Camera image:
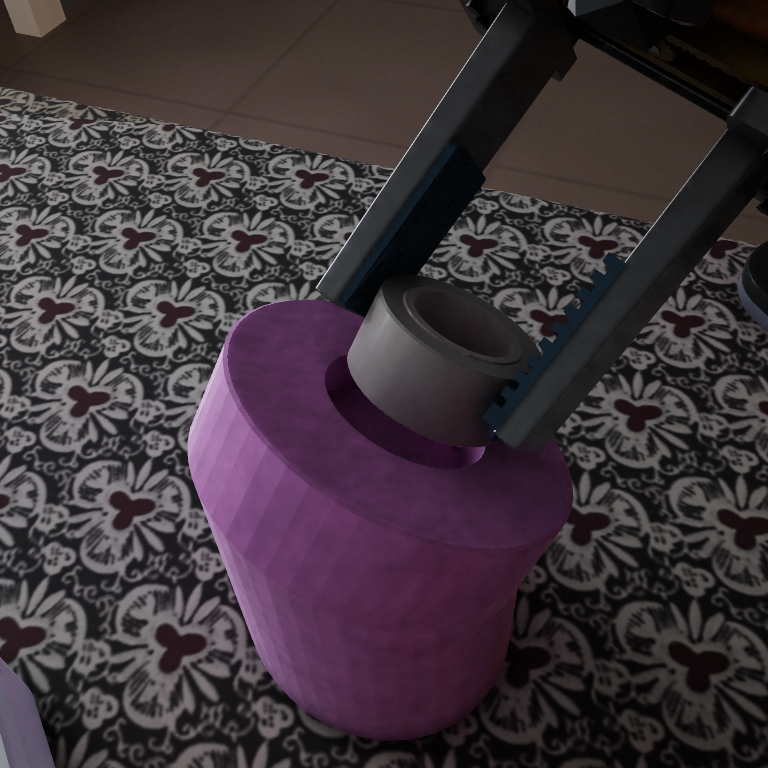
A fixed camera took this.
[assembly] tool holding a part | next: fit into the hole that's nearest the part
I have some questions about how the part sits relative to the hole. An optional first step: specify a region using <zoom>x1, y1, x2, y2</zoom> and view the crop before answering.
<zoom>250, 200, 620, 570</zoom>
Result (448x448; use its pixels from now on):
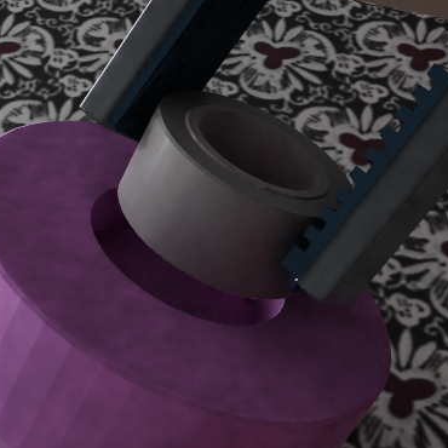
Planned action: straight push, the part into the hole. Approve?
Not yet. Shift the part 2.0 mm left and 3.2 mm to the near side. Then slide it straight in.
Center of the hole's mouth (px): (190, 250)
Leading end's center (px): (213, 230)
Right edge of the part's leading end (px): (306, 282)
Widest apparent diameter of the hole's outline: 215 px
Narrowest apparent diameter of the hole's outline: 106 px
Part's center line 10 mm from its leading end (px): (237, 188)
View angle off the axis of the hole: 61°
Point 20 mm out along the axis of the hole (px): (238, 165)
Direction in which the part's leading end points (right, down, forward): [-0.41, 0.78, 0.47]
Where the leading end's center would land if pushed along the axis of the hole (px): (203, 248)
